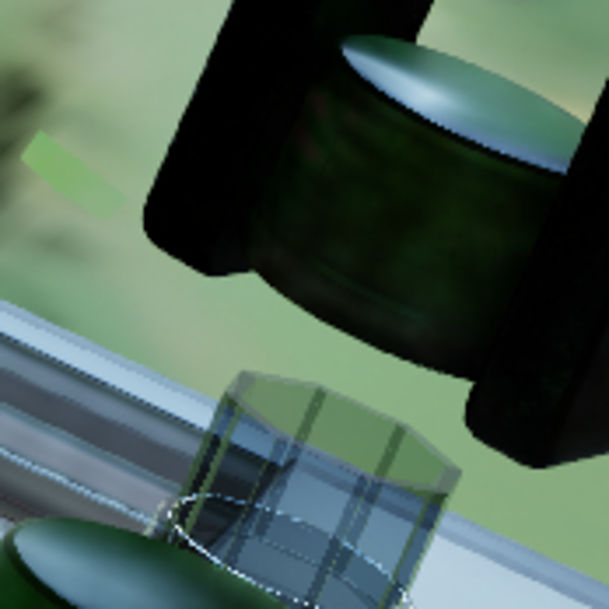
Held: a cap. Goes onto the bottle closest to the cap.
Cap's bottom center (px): (390, 308)
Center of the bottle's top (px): (344, 431)
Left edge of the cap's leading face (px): (239, 240)
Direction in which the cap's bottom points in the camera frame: [-0.39, 0.88, 0.27]
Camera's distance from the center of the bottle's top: 59.4 cm
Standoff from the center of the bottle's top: 11.1 mm
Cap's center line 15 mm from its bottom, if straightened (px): (466, 136)
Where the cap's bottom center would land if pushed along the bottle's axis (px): (335, 434)
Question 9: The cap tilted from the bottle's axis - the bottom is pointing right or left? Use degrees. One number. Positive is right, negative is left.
-0.6
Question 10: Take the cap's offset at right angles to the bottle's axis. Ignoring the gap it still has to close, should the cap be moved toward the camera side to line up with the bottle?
No
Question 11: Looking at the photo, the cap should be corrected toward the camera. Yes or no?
No
